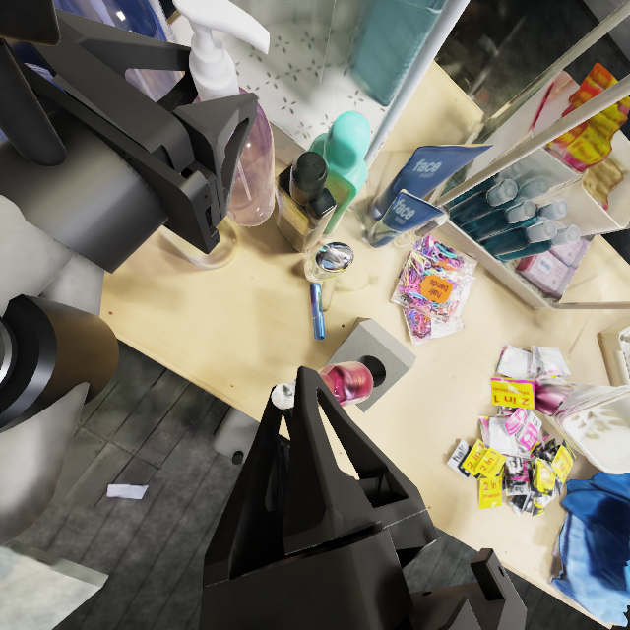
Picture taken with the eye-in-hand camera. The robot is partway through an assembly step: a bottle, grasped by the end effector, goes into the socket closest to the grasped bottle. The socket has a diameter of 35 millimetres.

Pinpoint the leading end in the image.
[357, 380]
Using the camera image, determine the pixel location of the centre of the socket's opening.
[369, 371]
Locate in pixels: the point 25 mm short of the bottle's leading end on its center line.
[341, 384]
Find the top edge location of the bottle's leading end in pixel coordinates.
[359, 362]
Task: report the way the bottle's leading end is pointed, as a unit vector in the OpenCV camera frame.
[0.63, 0.13, 0.76]
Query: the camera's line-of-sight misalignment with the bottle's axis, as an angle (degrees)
29
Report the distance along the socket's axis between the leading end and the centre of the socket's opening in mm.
Unclear at this size: about 34 to 60 mm. A closer look would settle it.
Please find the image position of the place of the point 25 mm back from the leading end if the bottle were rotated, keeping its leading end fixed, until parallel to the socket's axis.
[345, 391]
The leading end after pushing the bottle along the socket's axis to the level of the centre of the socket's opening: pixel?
[374, 364]
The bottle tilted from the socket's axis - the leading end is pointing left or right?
right
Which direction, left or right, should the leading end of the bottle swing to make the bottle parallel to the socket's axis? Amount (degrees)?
9 deg left
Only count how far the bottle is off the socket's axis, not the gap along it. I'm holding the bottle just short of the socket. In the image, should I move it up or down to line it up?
down
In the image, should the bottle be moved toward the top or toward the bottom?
Bottom
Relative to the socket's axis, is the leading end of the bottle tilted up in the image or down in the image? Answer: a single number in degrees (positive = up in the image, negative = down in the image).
-11
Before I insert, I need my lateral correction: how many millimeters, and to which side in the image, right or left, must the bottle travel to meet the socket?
5 mm, left
